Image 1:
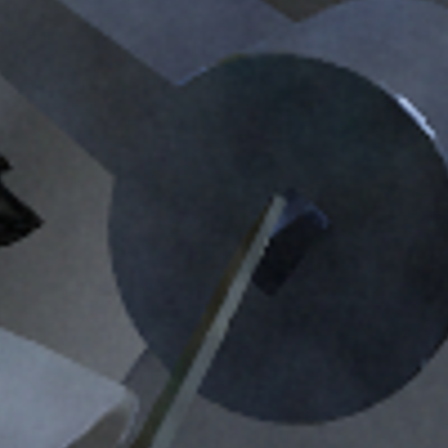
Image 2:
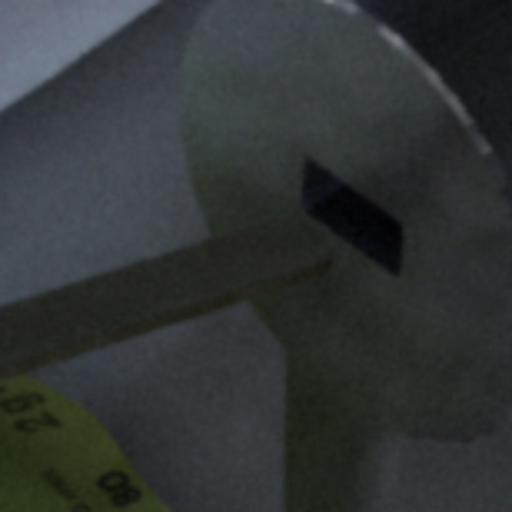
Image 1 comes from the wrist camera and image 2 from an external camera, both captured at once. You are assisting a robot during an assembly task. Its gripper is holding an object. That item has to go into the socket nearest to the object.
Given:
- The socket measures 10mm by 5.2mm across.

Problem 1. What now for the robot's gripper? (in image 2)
Tilt the object's tail end 10.7° down in the image and 5.3° away from the camera, pivoting on its leading end. Shift the object 3.0 mm toward the camera. Then guide it straight in.
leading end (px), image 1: (265, 217)
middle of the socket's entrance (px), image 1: (280, 243)
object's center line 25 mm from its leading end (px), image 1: (224, 301)
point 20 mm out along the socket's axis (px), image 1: (204, 301)
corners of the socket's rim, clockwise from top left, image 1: (289, 185), (331, 219), (272, 299), (231, 265)
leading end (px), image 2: (317, 240)
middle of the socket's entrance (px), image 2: (352, 216)
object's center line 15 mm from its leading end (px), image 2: (153, 293)
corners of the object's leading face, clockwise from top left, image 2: (293, 211), (344, 255), (341, 269), (290, 224)
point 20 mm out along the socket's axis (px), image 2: (144, 343)
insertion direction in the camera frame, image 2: [0.75, -0.45, 0.48]
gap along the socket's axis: 1.6 mm
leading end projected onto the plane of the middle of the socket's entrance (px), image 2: (333, 230)
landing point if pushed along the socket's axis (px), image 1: (271, 213)
